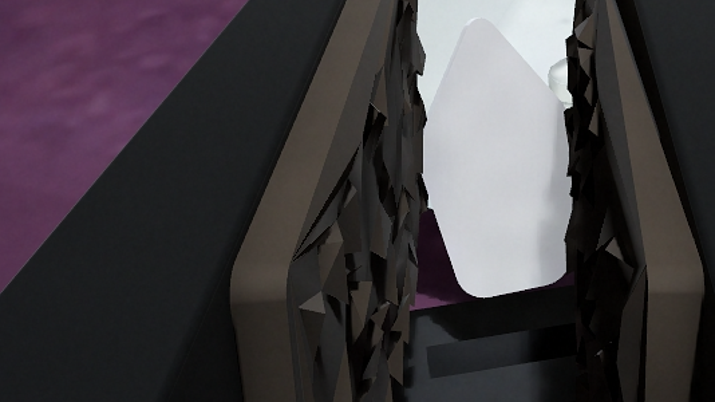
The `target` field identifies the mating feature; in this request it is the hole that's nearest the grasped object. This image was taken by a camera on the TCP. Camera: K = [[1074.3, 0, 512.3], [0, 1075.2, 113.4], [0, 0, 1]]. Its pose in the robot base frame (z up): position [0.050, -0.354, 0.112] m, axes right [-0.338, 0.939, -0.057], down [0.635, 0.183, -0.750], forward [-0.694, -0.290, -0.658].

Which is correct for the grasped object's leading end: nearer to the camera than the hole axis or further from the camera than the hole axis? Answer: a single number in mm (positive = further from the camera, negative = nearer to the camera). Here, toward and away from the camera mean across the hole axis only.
0.5
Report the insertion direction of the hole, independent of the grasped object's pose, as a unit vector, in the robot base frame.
[0.43, 0.23, -0.87]
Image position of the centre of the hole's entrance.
(515, 348)
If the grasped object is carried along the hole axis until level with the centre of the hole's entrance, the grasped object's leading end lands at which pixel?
(520, 345)
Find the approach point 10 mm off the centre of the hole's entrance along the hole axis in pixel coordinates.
(500, 228)
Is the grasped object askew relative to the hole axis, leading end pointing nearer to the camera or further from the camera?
nearer
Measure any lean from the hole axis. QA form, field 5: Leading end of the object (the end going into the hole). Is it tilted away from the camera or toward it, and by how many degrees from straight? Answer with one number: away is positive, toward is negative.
-6.4°
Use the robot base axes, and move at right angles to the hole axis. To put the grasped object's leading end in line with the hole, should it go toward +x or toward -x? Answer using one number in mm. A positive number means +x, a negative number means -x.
0.5
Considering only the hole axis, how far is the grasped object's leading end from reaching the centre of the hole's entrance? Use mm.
5.0 mm
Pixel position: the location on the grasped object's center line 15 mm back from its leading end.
(490, 98)
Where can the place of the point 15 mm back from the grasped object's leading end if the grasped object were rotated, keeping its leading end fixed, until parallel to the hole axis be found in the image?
(489, 102)
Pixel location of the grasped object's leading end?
(512, 286)
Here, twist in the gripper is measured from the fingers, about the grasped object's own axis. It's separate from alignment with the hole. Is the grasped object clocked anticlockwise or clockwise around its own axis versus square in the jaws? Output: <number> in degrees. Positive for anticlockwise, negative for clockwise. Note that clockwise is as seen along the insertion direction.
7.6
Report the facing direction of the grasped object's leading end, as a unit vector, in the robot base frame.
[0.52, 0.26, -0.81]
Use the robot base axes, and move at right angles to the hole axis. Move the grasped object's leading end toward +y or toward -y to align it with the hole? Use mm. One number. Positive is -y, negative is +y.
0.2
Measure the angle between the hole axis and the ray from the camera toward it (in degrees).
65.7°
